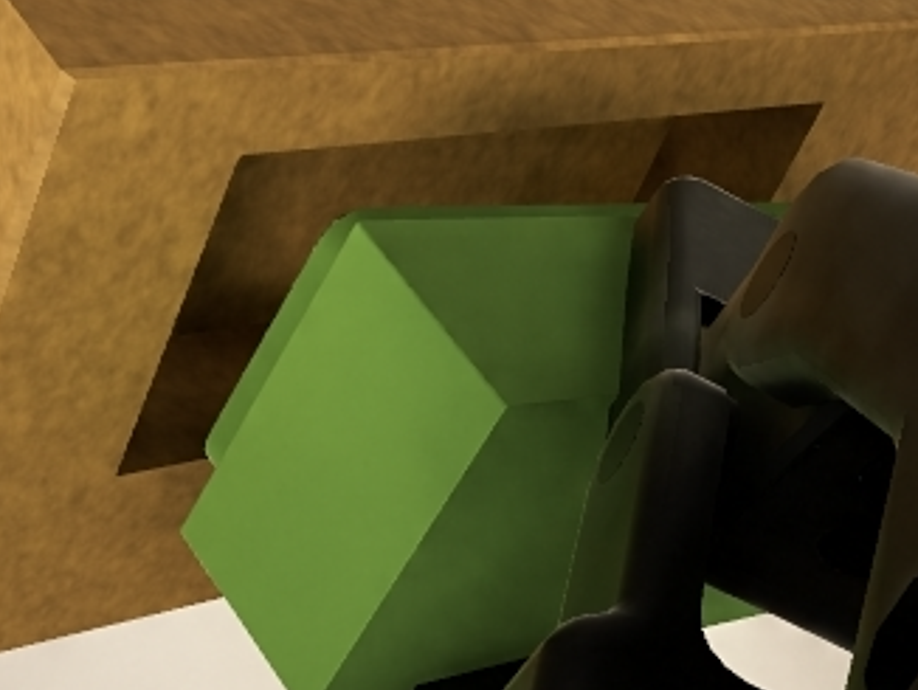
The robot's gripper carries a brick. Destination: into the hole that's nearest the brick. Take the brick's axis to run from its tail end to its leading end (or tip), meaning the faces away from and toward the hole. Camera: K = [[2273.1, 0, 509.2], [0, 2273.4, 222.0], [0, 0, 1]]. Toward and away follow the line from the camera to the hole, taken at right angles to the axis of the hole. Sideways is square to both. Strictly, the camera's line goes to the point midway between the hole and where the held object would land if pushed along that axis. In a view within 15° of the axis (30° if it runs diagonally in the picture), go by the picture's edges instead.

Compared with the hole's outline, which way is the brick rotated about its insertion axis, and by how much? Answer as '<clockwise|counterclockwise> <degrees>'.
clockwise 7
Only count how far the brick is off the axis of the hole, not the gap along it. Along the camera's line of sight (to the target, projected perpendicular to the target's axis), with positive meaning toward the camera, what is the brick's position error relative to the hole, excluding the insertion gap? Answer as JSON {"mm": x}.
{"mm": -2.3}
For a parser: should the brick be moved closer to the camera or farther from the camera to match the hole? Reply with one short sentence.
It should be moved closer to the camera.
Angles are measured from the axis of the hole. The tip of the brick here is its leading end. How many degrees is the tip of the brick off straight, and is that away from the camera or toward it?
2°, toward the camera
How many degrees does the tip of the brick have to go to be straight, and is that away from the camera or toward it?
2°, away from the camera
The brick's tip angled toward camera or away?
toward
